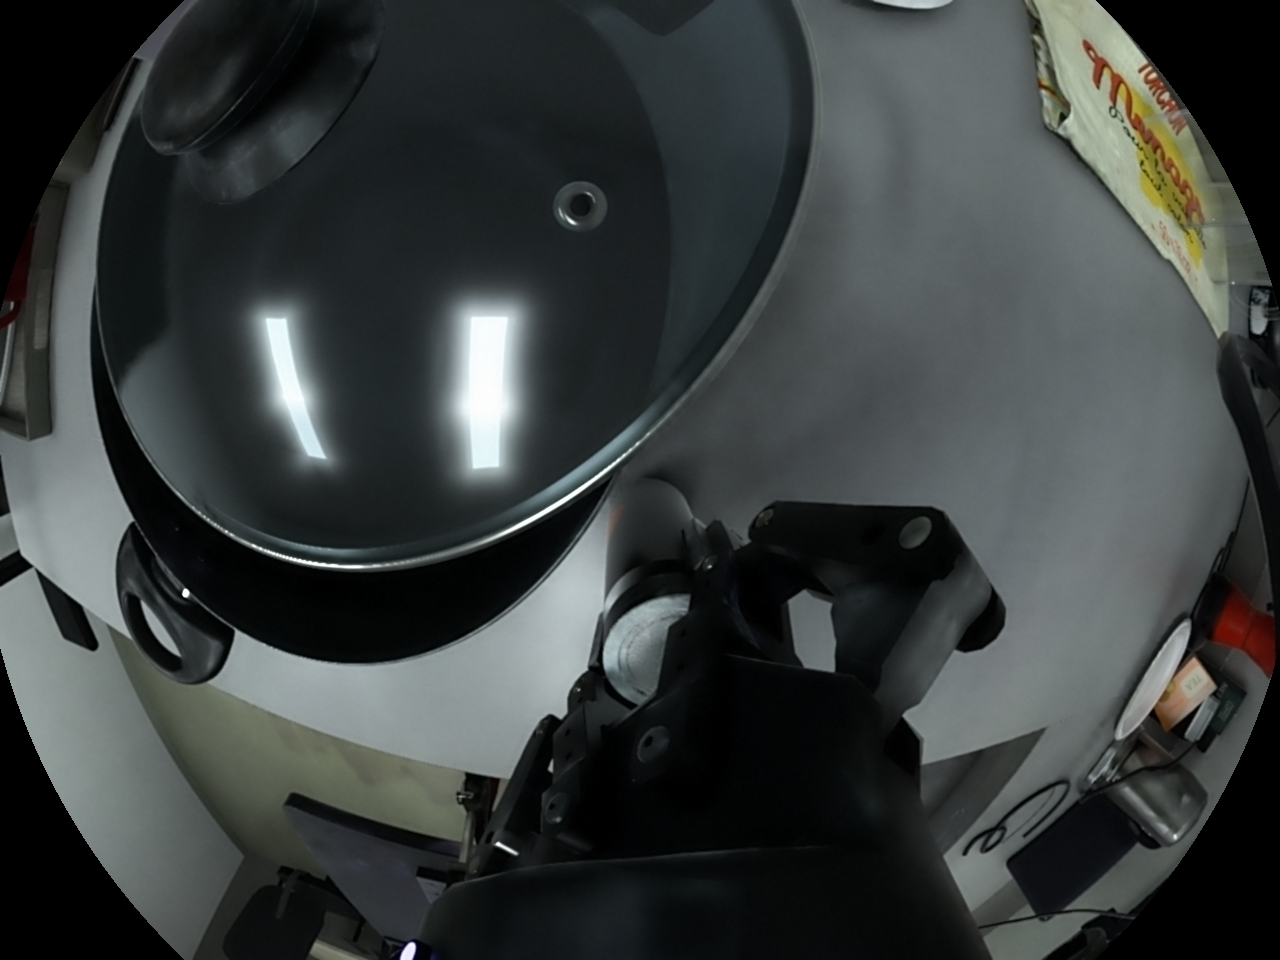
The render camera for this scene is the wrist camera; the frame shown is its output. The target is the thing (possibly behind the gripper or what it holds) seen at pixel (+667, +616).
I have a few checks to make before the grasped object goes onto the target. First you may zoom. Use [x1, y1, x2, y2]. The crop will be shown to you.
[530, 480, 760, 710]
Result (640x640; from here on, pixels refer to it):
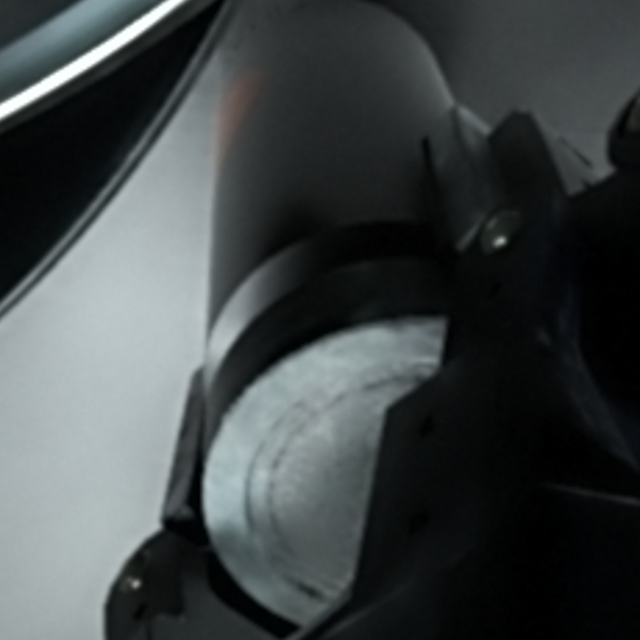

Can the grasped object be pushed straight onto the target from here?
Yes. It's lined up and straight, so push it straight on.

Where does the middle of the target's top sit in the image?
(382, 380)

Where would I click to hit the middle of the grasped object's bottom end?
(393, 424)

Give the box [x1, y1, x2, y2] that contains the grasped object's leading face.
[205, 257, 576, 565]

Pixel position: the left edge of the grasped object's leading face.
(207, 457)

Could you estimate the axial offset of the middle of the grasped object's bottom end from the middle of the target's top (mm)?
10 mm

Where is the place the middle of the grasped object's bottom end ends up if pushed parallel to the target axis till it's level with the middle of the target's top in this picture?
(384, 376)

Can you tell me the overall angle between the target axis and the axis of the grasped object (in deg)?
0 degrees
